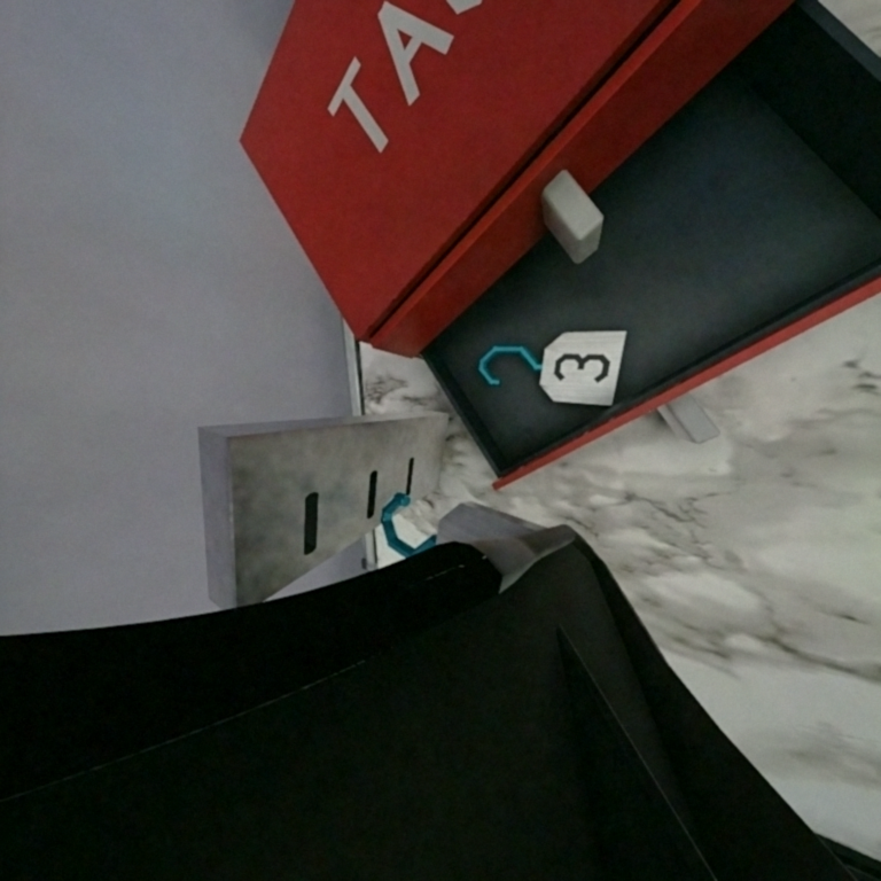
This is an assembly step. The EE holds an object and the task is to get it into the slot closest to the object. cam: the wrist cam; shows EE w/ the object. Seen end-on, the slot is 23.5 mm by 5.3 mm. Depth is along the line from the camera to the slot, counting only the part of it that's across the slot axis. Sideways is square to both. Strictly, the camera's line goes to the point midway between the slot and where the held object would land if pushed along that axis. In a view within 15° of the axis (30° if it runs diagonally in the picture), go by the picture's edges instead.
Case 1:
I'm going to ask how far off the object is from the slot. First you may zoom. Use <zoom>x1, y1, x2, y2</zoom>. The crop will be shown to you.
<zoom>300, 400, 470, 570</zoom>
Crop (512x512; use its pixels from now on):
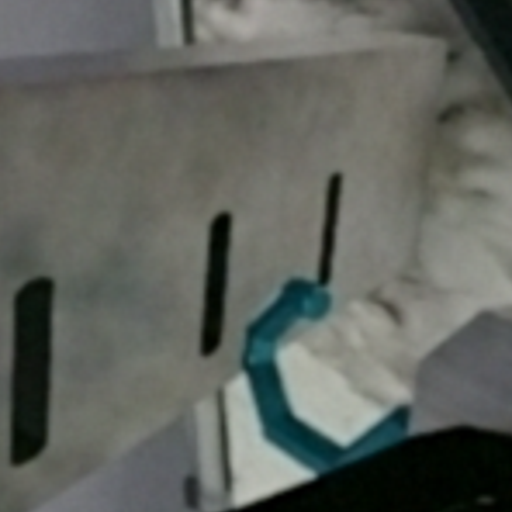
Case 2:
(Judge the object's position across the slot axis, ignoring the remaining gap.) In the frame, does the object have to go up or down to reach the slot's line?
It has to go up in the frame.
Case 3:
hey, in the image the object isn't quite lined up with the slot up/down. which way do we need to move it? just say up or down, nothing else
up
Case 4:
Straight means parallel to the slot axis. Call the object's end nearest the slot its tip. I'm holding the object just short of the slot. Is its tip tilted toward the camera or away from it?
Away from the camera.
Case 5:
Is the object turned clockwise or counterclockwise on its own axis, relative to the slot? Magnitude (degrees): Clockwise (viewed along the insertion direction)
10° clockwise
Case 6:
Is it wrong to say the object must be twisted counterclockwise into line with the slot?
No
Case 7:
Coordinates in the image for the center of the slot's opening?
(215, 285)
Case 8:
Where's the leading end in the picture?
(252, 341)
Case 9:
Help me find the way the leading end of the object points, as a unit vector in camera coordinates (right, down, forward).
[-0.69, -0.10, 0.72]
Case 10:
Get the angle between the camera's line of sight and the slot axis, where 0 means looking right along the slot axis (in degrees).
56
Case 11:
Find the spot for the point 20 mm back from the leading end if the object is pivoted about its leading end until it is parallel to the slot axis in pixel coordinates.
(373, 389)
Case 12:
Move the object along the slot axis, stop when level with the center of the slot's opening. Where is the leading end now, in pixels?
(196, 318)
